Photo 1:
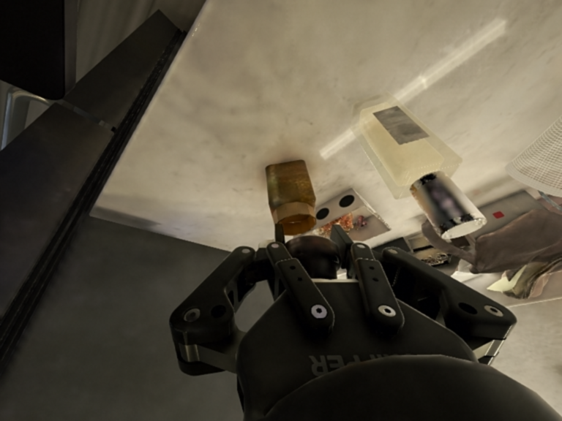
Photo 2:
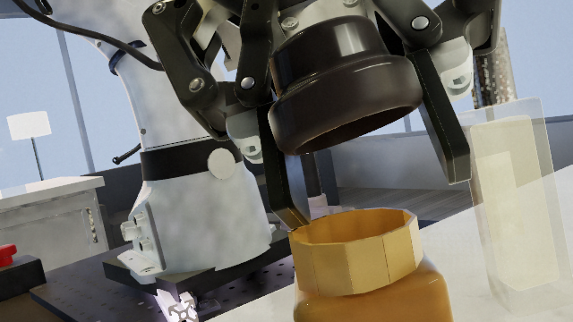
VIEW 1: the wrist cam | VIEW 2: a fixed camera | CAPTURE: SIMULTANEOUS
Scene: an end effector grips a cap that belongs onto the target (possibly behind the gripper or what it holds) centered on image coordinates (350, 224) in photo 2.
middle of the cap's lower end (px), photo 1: [309, 250]
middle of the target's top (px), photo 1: [295, 225]
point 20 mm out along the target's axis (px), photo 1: [300, 245]
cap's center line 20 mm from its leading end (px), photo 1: [311, 273]
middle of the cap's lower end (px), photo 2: [353, 131]
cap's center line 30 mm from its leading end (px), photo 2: [319, 42]
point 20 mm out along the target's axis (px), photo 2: [338, 159]
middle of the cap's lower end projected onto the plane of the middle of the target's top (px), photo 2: [368, 217]
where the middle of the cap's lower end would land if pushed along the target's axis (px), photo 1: [302, 222]
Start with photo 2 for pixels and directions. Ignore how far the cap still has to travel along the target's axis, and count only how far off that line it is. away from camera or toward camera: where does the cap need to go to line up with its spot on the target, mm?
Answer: toward camera, 4.7 mm
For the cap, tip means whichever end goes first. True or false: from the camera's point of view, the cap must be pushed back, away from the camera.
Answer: False
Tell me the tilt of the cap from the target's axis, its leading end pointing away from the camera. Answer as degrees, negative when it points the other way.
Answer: -11
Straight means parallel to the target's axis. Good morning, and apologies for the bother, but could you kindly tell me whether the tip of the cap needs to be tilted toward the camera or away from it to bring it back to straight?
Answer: Away
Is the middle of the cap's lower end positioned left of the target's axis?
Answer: no
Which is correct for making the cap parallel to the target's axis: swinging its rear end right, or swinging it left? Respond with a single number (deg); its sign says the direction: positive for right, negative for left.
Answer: 10
